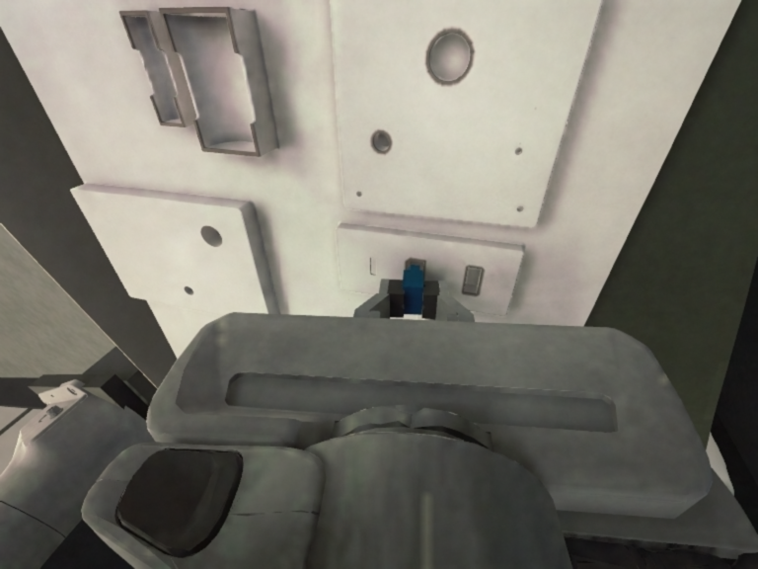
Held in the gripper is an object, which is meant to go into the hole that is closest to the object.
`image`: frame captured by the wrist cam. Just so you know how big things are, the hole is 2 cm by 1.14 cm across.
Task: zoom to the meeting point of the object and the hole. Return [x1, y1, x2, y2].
[350, 220, 450, 320]
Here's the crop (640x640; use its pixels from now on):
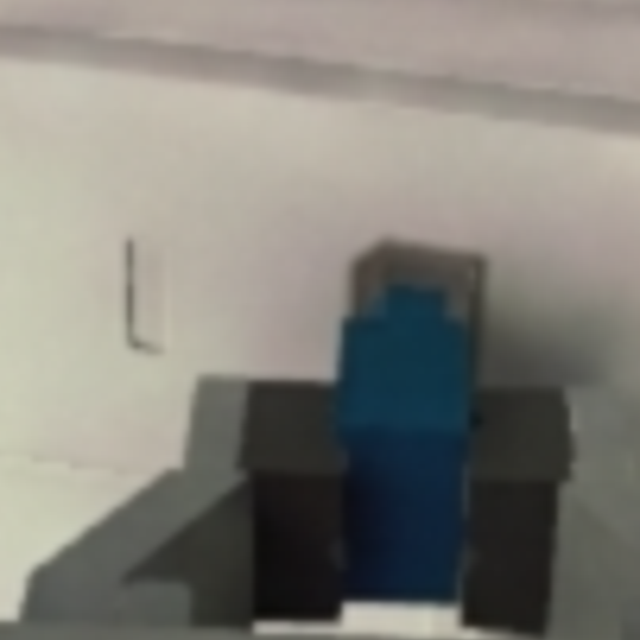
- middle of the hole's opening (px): (411, 337)
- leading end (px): (406, 356)
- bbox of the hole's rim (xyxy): [355, 251, 471, 421]
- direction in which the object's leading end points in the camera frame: [0.10, -0.59, 0.80]
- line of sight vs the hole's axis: 35°
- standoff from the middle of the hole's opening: 0.4 cm
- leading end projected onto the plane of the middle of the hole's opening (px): (413, 337)
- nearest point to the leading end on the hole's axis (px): (405, 355)

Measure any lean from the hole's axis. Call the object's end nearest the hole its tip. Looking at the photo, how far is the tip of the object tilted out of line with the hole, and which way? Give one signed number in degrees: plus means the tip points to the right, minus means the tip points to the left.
-10°

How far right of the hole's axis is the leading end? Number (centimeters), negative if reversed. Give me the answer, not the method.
0.0
